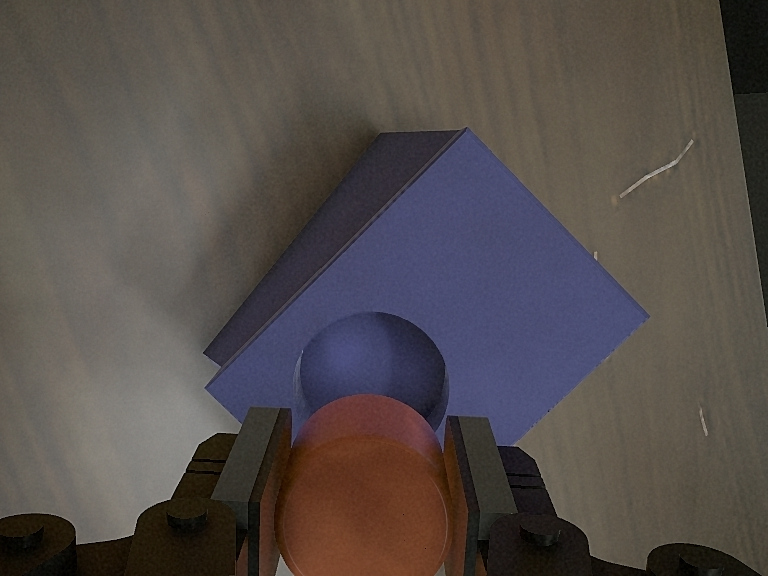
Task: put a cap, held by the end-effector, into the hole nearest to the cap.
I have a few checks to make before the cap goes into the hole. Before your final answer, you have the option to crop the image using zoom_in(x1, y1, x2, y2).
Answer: zoom_in(220, 186, 610, 576)
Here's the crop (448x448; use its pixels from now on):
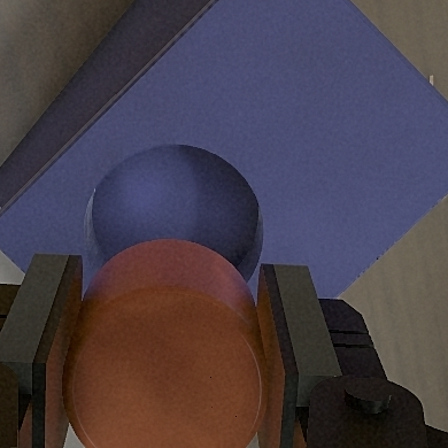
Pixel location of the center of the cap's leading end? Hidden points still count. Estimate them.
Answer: (168, 325)
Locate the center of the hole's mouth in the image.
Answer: (173, 233)
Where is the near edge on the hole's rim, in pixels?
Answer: (180, 144)
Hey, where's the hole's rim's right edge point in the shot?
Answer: (263, 240)
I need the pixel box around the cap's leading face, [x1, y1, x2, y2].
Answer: [78, 238, 257, 410]
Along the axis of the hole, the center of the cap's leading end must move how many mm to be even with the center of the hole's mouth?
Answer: Hard to tell from nearly end-on: roughly 16 to 36 mm. A side view would settle it.
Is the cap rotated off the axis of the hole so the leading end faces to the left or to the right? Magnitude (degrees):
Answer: 0.6° left
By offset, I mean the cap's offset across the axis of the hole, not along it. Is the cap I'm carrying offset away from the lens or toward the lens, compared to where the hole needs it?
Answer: It's offset away from the lens.
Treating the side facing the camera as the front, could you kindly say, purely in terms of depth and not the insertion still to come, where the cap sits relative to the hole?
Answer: Behind it
